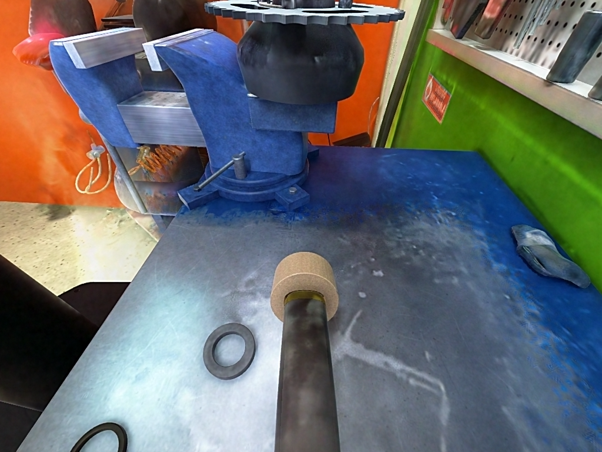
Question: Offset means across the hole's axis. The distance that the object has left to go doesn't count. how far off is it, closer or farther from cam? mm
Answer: closer, 2.6 mm

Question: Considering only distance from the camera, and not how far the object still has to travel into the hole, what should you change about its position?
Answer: Move it farther from the camera
